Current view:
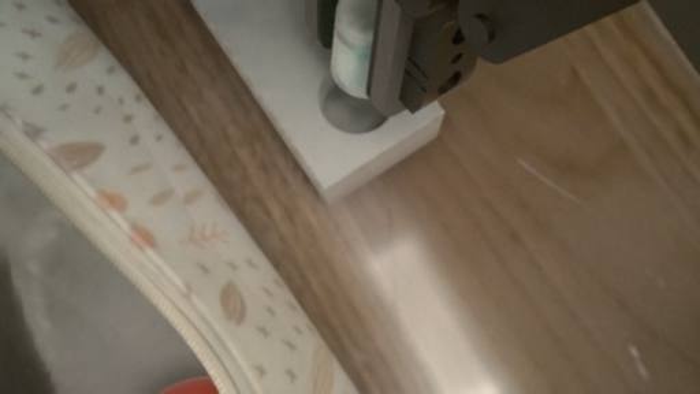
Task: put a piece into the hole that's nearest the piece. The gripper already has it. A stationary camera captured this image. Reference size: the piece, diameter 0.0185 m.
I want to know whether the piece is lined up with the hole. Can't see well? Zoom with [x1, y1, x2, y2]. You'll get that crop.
[280, 0, 470, 190]
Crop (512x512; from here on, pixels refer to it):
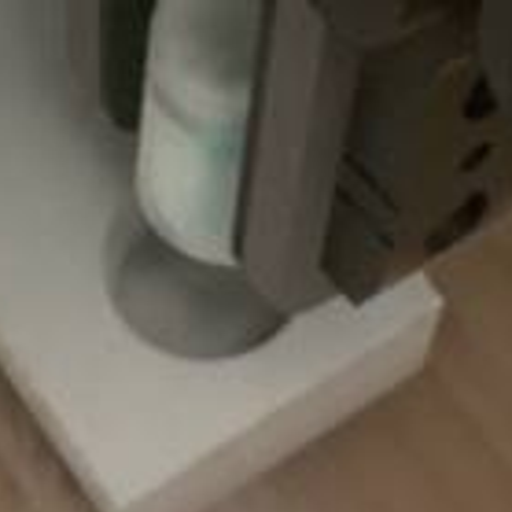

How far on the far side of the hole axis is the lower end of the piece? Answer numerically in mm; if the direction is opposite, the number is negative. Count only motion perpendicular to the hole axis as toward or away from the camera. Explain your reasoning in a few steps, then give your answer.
Lower end at [239, 182], hole at [206, 260]
Gap along the axis ≈ 8.8 mm
Pushed straight in, it lands at [239, 219]
Its miss has a component of 40.5 px farther from the camera
Scale that way ≈ 10.01 px/mm
Offset = 40.5 / 10.01 = 4.0 mm
=> 4.0

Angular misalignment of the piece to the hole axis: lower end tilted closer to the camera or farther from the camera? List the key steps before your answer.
Lower end at [239, 182]
10 mm back along its center line: [245, 107]
If it were straight, that would be at [240, 135]
The difference has a component of 29.8 px farther from the camera
At about 10.98 px/mm, that's 29.8 / 10.98 = 2.7 mm
Its rear end leans asin(2.7 / 10) = 16° that way, so its lower end points closer to the camera
=> closer

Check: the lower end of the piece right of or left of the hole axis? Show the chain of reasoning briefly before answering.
Lower end at [239, 182], hole at [206, 260]
Gap along the axis ≈ 8.8 mm
Pushed straight in, it lands at [239, 219]
Its miss has a component of 33.8 px right
Scale that way ≈ 10.6 px/mm
Offset = 33.8 / 10.6 = 3.2 mm
=> right

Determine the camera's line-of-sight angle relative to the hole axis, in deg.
20

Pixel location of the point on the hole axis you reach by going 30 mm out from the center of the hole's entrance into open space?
[200, 124]

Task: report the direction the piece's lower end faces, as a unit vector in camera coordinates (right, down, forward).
[-0.02, 0.47, 0.88]
